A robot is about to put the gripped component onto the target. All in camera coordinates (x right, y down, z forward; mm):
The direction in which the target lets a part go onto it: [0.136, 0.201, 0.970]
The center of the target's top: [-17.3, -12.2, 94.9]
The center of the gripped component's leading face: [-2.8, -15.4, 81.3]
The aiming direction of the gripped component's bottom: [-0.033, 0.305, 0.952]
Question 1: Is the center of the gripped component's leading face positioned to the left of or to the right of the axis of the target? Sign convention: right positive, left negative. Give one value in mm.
16.3

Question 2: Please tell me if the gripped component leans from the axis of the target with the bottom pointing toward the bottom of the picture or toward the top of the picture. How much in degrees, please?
down, 6°

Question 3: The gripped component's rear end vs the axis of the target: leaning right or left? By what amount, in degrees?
right, 10°
